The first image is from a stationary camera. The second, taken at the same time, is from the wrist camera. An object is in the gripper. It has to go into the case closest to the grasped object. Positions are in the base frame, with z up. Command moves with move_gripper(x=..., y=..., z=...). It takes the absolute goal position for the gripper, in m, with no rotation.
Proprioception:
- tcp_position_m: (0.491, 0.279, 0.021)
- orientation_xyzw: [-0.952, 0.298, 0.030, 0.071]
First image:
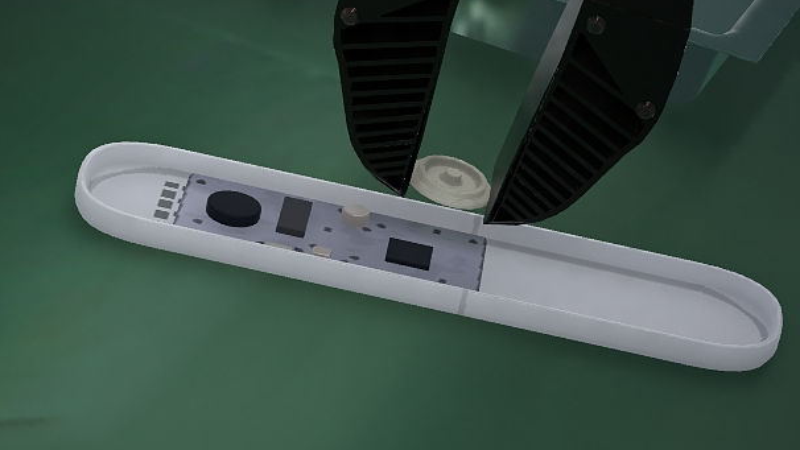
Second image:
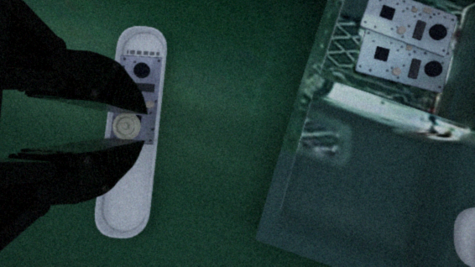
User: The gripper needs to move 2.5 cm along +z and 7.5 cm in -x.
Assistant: move_gripper(x=0.416, y=0.279, z=0.046)
